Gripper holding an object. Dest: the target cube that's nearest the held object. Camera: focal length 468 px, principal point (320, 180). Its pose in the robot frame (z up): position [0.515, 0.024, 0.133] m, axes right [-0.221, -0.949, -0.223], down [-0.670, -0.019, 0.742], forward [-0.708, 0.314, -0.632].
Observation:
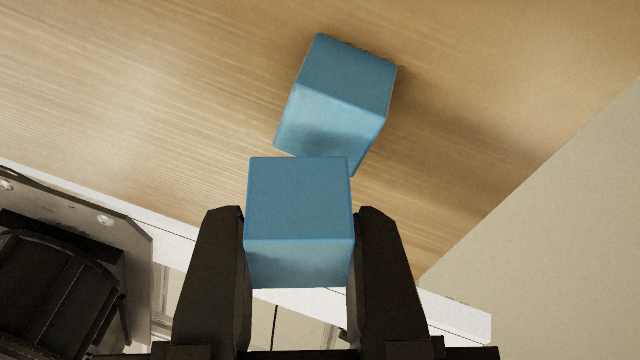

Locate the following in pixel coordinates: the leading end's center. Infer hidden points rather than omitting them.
(299, 184)
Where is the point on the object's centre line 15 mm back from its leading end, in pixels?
(299, 225)
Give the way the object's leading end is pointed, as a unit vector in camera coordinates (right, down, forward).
[-0.03, -0.79, 0.62]
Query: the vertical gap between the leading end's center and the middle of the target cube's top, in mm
14.2
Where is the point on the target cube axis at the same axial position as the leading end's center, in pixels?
(314, 168)
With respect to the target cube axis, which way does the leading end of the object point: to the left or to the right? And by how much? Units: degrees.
15 degrees left
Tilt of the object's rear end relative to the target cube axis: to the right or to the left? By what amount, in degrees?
15 degrees right
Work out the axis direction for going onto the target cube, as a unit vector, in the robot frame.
[0.00, 0.00, -1.00]
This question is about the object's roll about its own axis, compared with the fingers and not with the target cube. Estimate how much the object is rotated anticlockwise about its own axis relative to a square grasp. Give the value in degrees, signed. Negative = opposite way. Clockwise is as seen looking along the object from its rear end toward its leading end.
0
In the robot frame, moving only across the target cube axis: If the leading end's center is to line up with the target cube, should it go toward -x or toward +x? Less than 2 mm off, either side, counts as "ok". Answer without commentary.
+x
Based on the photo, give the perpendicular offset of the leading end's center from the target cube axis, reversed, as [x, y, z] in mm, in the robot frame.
[7.7, -6.9, 0.0]
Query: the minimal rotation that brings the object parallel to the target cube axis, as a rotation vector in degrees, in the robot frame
[-14, 6, 0]
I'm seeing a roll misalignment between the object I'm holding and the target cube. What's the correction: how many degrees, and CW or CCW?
15° CW
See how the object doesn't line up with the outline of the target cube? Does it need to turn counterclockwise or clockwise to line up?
clockwise
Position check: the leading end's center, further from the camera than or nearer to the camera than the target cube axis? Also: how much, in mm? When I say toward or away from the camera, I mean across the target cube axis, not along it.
9.9 mm further
